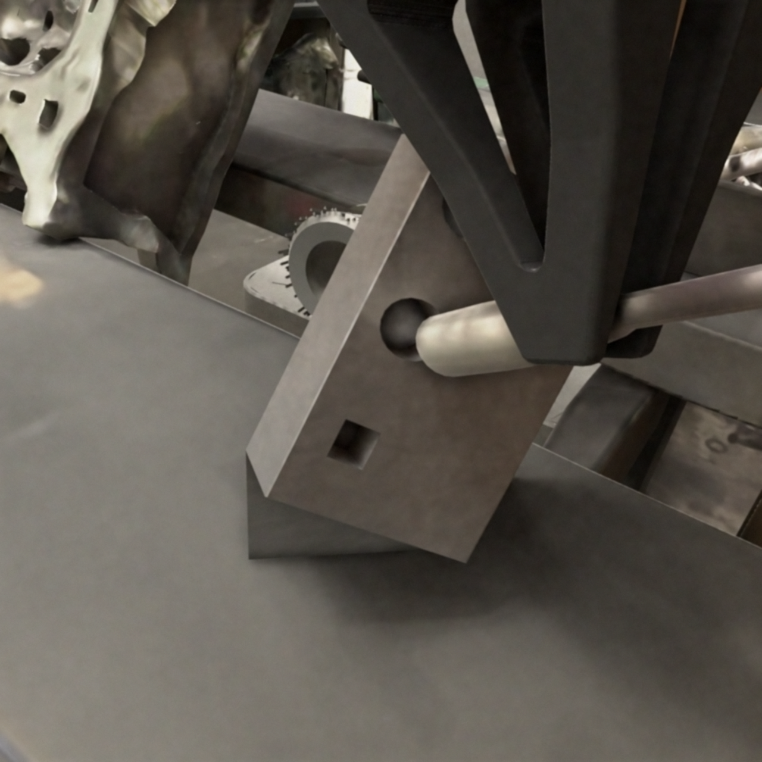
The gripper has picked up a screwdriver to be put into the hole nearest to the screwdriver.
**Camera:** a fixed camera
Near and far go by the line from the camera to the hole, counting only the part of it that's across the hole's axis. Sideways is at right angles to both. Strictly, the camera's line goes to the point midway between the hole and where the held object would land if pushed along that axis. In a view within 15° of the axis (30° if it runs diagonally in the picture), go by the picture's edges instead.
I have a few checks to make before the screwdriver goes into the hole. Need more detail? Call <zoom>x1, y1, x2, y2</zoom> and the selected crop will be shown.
<zoom>370, 230, 580, 440</zoom>
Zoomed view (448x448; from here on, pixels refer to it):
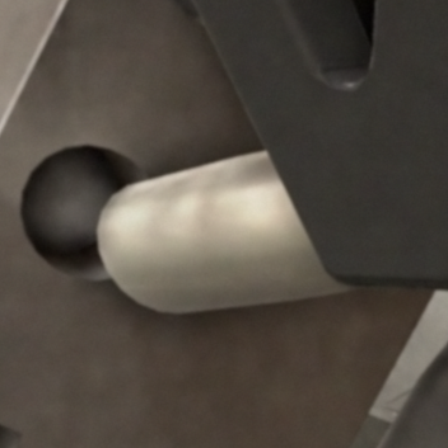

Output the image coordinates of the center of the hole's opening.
[91, 213]

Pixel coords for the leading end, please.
[159, 248]

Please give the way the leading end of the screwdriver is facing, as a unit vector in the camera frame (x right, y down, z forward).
[-0.46, 0.06, 0.89]

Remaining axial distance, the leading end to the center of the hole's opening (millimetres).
4 mm

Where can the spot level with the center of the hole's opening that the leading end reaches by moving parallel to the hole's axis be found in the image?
[144, 239]

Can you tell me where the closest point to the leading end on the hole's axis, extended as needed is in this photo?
[105, 221]

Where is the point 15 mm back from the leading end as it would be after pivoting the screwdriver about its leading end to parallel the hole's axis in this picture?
[229, 289]

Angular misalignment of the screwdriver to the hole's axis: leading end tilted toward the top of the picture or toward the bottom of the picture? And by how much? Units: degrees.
21° down

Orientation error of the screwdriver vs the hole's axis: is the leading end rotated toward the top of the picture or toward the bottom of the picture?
down

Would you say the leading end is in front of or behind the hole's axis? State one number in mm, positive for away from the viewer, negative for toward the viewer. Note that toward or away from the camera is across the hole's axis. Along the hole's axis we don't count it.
+7

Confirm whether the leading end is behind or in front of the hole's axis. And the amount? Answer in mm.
7 mm behind
